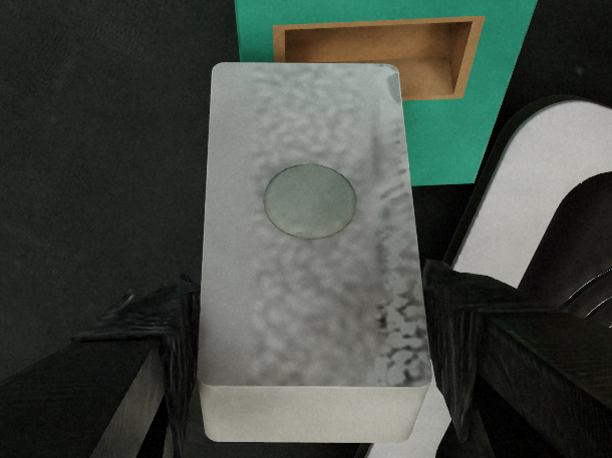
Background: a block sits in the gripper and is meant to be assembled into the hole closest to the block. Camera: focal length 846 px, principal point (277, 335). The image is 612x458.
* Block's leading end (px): (303, 102)
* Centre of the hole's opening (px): (373, 64)
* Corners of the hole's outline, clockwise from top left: (284, 29), (472, 21), (453, 94), (285, 102)
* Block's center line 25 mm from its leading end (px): (305, 198)
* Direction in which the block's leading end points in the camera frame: [0.00, -0.86, 0.50]
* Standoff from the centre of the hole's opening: 8.6 mm
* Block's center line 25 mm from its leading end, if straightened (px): (309, 208)
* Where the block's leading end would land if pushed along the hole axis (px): (301, 69)
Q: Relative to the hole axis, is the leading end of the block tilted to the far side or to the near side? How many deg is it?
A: 8° to the far side
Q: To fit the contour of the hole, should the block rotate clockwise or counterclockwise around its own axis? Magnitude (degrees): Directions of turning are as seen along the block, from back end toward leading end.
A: 2° counterclockwise
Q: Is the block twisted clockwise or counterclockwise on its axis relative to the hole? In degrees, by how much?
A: 2° clockwise
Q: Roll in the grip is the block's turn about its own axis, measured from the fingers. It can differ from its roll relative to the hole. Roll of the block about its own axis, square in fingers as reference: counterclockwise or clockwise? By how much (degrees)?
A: 1° clockwise
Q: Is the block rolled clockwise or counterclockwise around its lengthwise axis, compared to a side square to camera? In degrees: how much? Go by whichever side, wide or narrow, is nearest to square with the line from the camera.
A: 3° clockwise
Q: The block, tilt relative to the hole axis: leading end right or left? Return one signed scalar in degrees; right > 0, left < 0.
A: 1
